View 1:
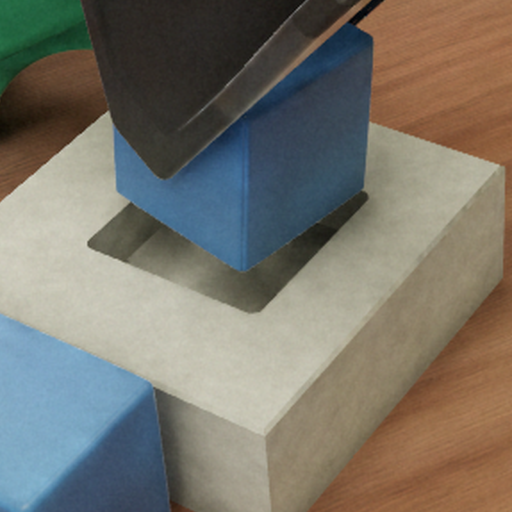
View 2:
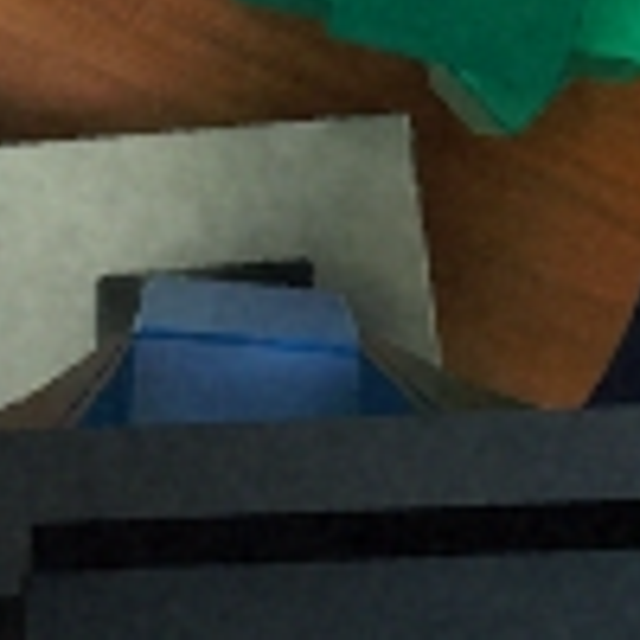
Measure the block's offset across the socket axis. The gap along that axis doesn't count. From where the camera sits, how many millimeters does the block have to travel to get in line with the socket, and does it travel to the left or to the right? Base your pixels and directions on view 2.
4 mm, to the left

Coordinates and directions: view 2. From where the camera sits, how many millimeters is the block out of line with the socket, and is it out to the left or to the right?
4 mm, to the right

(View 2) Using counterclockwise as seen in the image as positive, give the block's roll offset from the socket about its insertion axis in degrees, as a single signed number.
-9

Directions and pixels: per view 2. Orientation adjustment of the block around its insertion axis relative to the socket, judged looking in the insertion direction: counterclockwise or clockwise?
counterclockwise

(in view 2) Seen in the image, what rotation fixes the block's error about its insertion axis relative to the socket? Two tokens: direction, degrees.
anticlockwise 9

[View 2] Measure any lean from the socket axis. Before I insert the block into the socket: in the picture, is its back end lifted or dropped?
Dropped

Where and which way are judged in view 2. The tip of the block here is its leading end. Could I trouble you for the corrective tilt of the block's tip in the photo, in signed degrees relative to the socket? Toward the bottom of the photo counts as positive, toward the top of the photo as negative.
+5°

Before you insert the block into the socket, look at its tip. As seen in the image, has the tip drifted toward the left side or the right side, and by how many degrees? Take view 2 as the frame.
The left side, 2 degrees

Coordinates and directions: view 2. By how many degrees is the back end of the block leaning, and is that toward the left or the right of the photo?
2°, toward the right.

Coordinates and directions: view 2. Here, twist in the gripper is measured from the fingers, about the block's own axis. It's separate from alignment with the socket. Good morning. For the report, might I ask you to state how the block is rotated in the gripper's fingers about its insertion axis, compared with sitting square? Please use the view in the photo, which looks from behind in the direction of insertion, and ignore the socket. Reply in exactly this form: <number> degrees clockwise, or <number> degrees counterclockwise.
6 degrees clockwise

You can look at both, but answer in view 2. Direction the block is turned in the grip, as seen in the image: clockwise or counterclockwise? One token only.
clockwise

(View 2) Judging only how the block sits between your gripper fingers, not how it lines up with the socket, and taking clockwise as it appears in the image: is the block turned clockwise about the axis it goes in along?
Yes
